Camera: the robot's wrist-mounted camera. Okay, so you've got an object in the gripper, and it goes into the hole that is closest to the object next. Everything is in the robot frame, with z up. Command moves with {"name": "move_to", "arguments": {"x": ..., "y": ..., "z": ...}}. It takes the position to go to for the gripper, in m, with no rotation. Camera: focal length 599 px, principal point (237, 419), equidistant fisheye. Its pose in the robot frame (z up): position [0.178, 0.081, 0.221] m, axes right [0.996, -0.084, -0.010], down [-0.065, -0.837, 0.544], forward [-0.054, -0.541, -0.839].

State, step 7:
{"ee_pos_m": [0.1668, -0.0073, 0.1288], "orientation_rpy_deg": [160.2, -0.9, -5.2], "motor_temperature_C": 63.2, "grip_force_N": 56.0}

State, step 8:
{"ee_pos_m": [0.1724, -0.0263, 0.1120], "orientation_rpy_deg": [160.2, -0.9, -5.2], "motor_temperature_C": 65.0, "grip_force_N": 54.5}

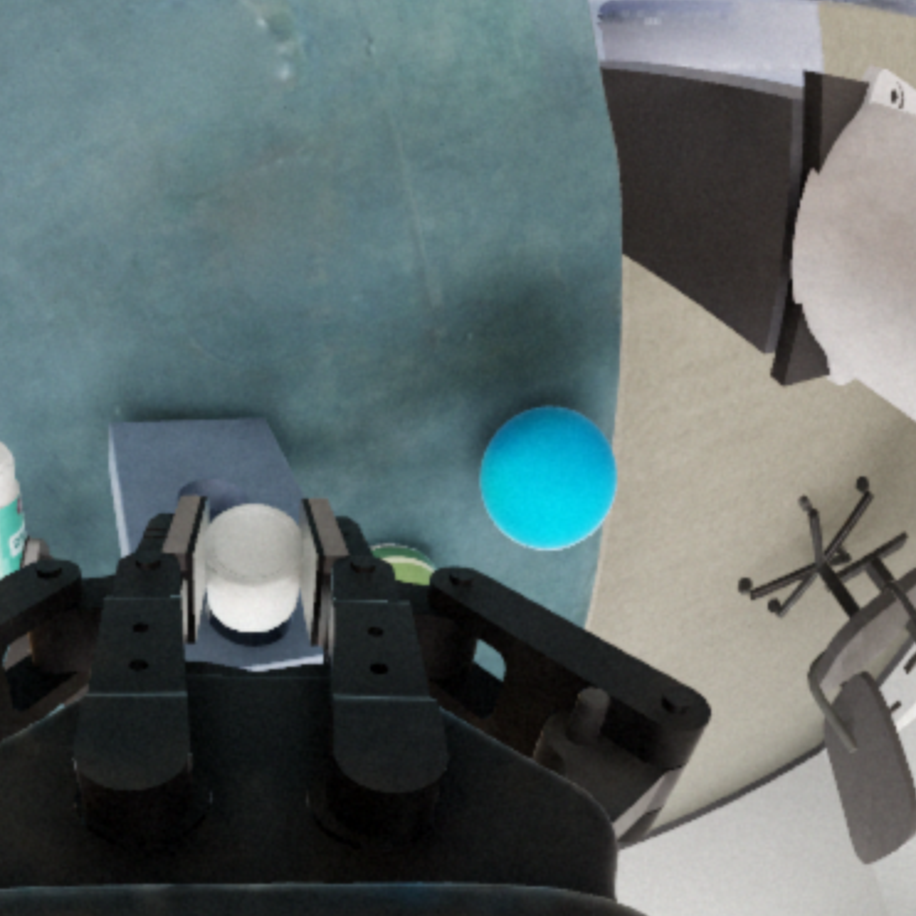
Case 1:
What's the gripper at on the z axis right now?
0.1120 m

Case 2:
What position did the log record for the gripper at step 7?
[0.1668, -0.0073, 0.1288]

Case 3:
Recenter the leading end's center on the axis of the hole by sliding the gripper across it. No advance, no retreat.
{"name": "move_to", "arguments": {"x": 0.1735, "y": -0.0265, "z": 0.1087}}
